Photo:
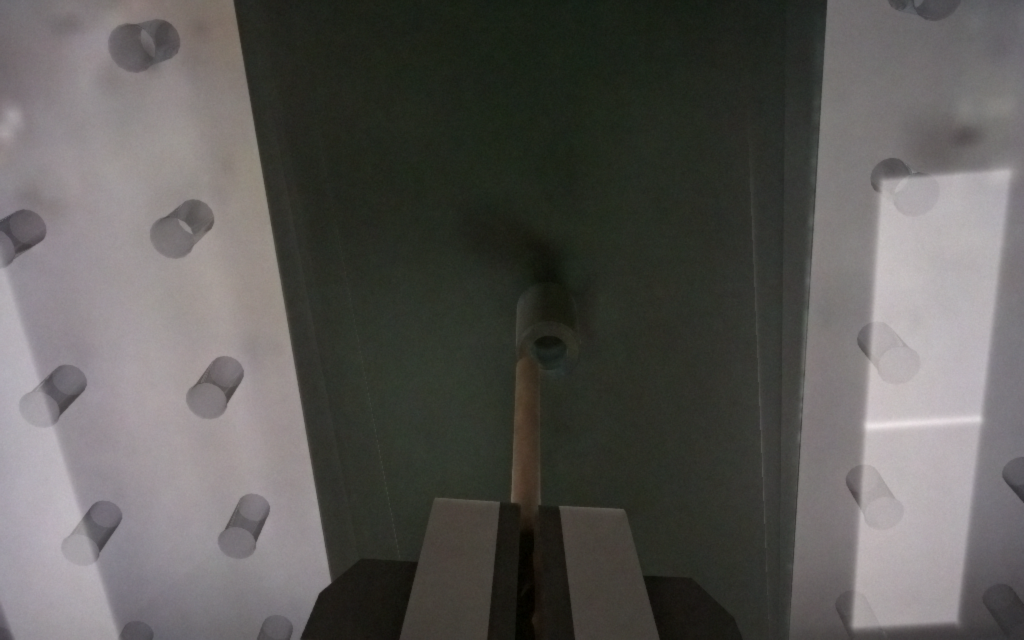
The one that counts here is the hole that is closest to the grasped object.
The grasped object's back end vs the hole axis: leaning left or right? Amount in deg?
Left, 1°
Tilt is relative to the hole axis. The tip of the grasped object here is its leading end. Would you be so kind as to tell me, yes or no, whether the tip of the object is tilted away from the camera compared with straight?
No
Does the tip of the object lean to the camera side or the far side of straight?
It leans to the camera side, by 5°.
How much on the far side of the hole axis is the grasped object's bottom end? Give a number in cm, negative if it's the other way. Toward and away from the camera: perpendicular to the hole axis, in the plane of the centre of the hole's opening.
-0.4
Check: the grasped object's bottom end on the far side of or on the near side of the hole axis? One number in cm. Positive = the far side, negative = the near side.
-0.4
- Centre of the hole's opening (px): [548, 352]
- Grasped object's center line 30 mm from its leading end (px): [524, 559]
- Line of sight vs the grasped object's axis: 31°
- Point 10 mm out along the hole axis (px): [550, 390]
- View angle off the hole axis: 25°
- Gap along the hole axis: 1.2 cm
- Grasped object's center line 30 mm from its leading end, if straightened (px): [528, 531]
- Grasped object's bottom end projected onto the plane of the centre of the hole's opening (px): [527, 322]
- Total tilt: 5°
